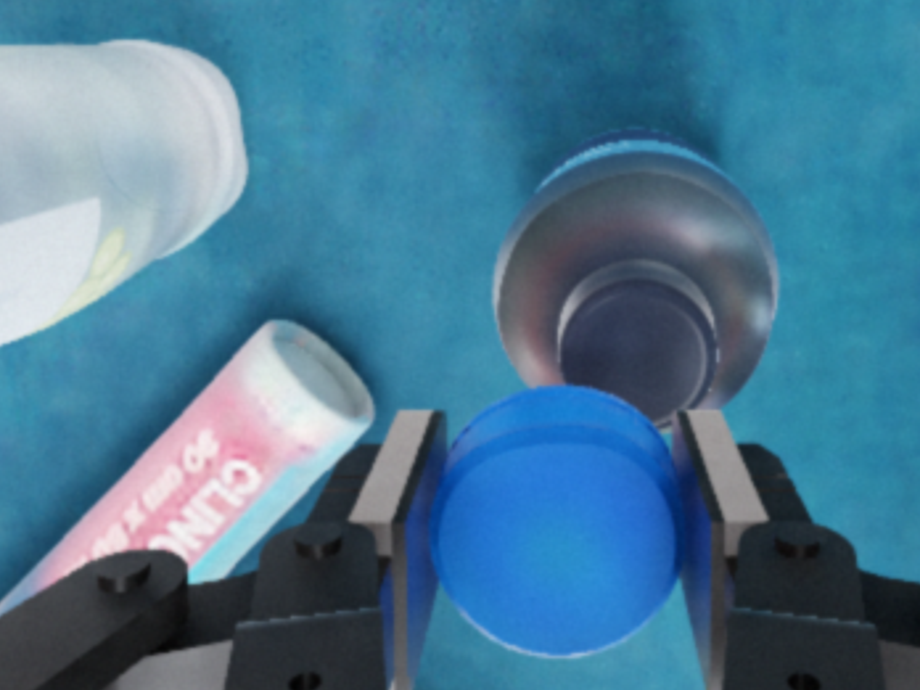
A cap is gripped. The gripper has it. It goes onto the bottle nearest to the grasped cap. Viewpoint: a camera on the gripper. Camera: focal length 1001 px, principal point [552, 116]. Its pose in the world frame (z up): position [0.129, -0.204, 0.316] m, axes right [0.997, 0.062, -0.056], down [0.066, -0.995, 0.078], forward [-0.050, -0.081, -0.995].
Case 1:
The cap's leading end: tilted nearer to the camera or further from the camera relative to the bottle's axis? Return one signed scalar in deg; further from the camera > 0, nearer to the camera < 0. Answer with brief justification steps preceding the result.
If it were straight, the cap would be seen about 25° from end-on
It's seen about 26° from end-on
Its rear end leans 26 - 25 = 1° further from the camera, so its leading end points nearer to the camera
Final answer: -1

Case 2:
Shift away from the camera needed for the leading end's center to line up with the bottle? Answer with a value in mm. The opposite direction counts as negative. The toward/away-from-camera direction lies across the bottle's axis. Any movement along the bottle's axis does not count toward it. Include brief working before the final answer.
Leading end at [558, 492], bottle at [638, 360]
Gap along the axis ≈ 30.0 mm
Pushed straight on, it lands at [567, 415]
Its miss has a component of 56.8 px further from the camera
Scale that way ≈ 5.61 px/mm
Offset = 56.8 / 5.61 = 10.1 mm
Final answer: -10.1

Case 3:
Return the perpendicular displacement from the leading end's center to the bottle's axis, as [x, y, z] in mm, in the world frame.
[11.7, 10.7, 0.0]

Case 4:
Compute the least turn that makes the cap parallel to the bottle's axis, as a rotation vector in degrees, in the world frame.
[0, -3, 0]

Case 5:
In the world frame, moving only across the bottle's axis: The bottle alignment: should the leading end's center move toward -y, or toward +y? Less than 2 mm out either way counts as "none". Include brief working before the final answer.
Move to the right ≈ 12.3 mm, along [1.00, 0.05, 0.00]
Move further from the camera ≈ -10.1 mm, along [0.05, -1.00, 0.00]
y: 12.3 × 0.05 + -10.1 × -1.0 = 10.7 mm
Final answer: +y

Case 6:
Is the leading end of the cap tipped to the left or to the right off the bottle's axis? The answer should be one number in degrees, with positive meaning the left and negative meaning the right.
3

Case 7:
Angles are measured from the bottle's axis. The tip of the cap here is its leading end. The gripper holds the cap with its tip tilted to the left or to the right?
The tip is tilted to the left.

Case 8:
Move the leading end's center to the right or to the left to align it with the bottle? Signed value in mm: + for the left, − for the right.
-12.3
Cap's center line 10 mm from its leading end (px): [559, 526]
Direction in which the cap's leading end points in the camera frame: [0.00, -0.09, 1.00]
